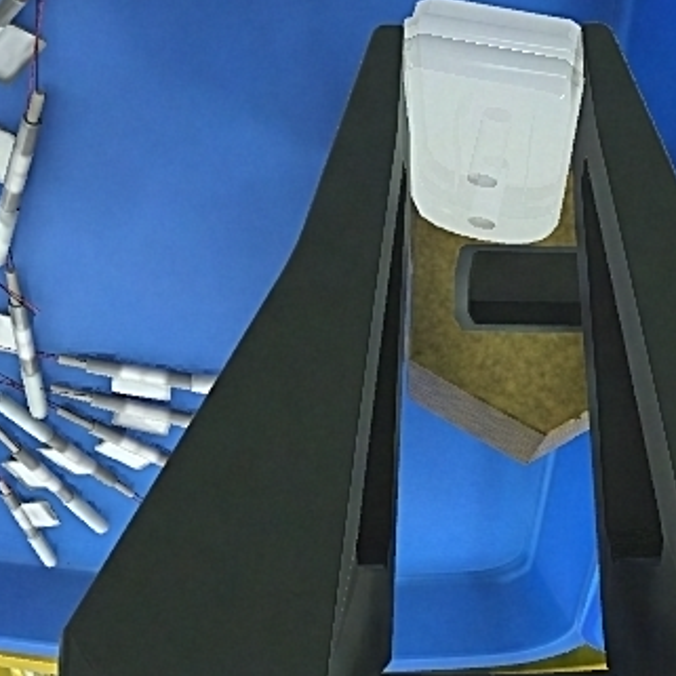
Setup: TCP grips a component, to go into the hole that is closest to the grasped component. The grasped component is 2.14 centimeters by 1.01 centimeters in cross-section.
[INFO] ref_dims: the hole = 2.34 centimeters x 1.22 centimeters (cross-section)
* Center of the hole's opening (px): [544, 288]
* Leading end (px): [488, 212]
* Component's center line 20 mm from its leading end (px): [490, 153]
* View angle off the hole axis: 19°
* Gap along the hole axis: 0.83 cm
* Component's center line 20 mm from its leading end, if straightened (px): [499, 156]
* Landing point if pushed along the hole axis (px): [484, 231]
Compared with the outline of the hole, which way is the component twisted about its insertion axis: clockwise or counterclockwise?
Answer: It's twisted clockwise.
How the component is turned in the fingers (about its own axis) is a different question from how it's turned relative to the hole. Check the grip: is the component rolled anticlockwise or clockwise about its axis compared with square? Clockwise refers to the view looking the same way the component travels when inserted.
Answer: Clockwise
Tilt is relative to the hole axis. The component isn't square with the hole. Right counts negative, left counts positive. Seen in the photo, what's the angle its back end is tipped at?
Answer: 4°
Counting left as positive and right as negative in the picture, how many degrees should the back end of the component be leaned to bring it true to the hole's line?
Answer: -4°
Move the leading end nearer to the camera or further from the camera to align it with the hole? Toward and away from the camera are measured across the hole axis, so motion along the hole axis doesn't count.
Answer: Nearer
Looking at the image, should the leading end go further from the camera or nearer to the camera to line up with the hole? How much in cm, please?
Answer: Nearer, 0.66 cm
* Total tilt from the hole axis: 4°
